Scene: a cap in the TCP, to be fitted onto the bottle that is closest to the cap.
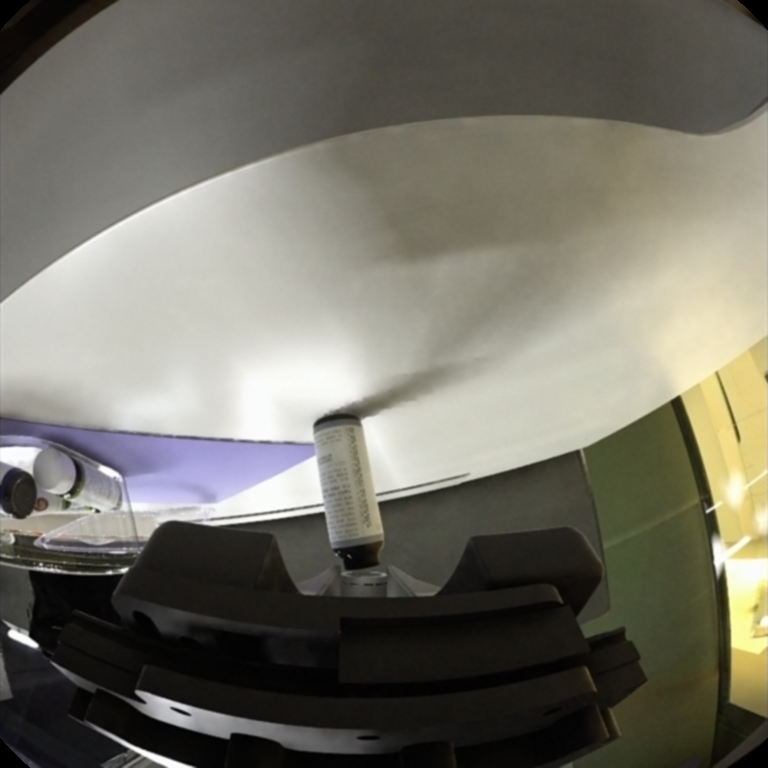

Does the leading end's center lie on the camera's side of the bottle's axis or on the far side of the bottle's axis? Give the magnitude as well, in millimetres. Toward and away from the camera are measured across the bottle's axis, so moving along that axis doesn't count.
Can't tell exactly from this view: probably between 13.0 mm to the camera's side and 6.0 mm to the far side. A closer look or another angle would help.
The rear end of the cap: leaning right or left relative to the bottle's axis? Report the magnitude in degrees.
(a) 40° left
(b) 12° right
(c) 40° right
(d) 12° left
d
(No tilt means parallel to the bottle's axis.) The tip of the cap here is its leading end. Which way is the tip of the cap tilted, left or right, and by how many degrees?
Right, 12 degrees
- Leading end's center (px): [363, 574]
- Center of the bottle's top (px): [362, 566]
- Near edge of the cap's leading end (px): [364, 577]
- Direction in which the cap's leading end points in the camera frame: [0.01, -0.92, 0.39]
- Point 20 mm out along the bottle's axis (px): [371, 608]
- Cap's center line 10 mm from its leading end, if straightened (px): [368, 595]
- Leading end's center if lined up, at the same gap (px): [364, 574]
